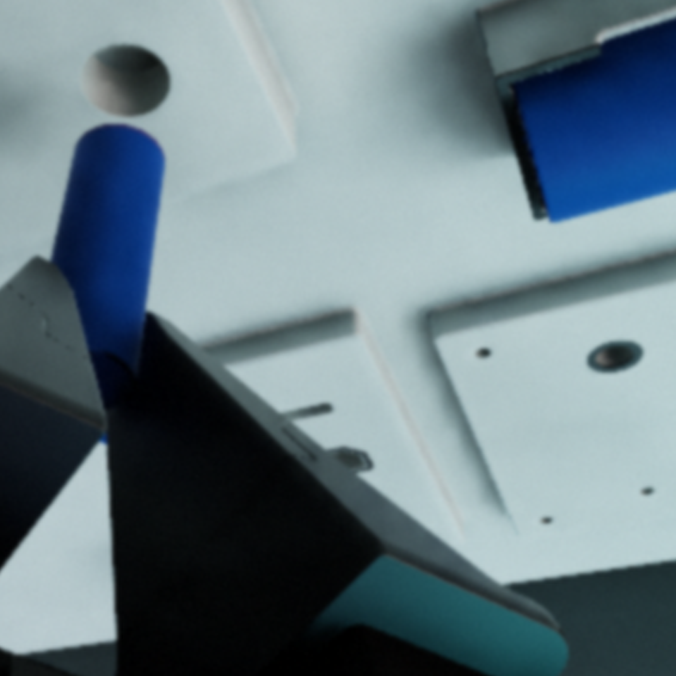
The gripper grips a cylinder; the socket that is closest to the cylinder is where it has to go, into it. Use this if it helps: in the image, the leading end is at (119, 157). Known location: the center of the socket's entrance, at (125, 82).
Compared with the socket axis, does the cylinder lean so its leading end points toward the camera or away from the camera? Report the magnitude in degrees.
away, 0.6°
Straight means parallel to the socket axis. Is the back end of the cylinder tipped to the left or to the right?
left
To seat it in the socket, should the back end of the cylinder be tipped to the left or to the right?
right
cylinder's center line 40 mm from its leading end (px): (89, 333)
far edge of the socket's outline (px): (121, 117)
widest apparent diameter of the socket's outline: 89 px
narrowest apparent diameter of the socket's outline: 71 px
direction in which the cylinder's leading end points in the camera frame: [0.11, -0.76, 0.64]
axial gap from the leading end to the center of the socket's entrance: 21.2 mm
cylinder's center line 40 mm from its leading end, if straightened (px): (103, 336)
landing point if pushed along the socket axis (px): (126, 81)
